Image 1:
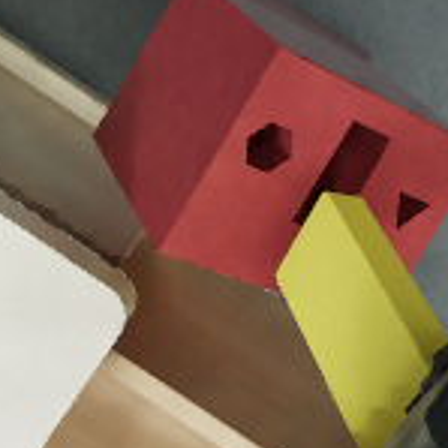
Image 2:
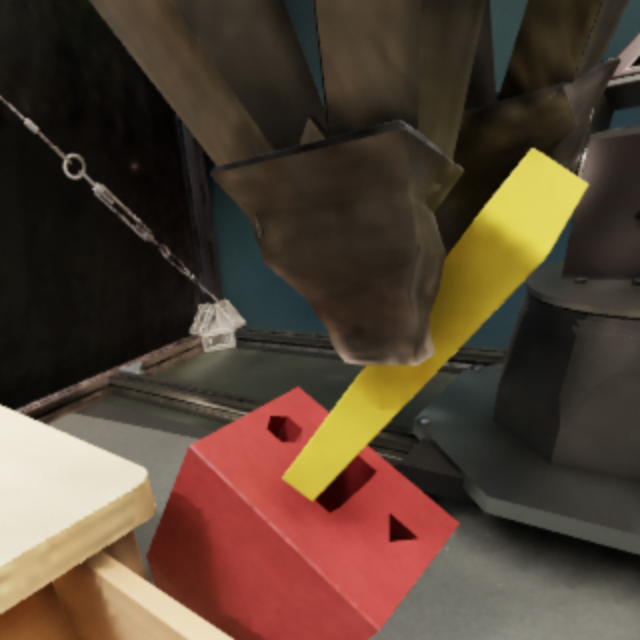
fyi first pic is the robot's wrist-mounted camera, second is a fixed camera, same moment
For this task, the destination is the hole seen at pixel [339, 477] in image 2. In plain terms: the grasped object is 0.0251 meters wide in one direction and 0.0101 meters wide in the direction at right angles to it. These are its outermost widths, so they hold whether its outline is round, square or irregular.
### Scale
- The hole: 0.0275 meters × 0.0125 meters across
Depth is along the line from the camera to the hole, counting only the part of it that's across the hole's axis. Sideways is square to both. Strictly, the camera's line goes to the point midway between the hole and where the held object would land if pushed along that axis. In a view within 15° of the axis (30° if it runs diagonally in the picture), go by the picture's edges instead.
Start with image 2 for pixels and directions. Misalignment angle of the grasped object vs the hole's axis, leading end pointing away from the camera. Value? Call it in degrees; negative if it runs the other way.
13

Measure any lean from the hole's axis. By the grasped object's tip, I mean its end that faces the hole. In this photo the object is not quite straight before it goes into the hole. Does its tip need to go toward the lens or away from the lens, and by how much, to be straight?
Toward the lens, 13°

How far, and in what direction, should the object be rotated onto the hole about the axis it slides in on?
11 degrees clockwise

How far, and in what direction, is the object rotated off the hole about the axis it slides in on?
11 degrees counterclockwise

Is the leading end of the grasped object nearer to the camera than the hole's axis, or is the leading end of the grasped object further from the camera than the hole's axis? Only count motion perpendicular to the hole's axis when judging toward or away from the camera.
nearer

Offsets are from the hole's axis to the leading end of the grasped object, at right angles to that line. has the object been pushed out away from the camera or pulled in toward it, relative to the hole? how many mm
pulled in toward the camera, 10.3 mm

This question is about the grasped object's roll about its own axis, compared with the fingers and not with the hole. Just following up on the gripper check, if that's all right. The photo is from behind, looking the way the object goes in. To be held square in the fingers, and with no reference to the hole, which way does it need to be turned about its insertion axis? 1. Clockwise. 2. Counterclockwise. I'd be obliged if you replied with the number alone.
1

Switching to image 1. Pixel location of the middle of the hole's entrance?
(342, 180)

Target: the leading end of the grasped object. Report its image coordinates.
(316, 234)

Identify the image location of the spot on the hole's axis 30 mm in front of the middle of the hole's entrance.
(408, 246)

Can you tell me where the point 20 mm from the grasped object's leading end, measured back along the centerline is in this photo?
(353, 301)

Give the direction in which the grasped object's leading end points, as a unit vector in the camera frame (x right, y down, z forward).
[-0.38, -0.53, 0.76]

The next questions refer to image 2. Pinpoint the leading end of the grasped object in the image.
(318, 460)

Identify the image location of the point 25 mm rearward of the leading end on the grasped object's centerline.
(363, 407)

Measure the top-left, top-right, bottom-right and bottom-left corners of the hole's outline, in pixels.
(297, 483), (347, 445), (378, 472), (331, 514)

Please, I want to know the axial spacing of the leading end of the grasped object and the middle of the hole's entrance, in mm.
9.1

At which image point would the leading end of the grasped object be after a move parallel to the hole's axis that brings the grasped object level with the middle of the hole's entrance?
(304, 481)

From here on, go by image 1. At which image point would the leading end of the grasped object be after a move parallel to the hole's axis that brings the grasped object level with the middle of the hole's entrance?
(299, 214)
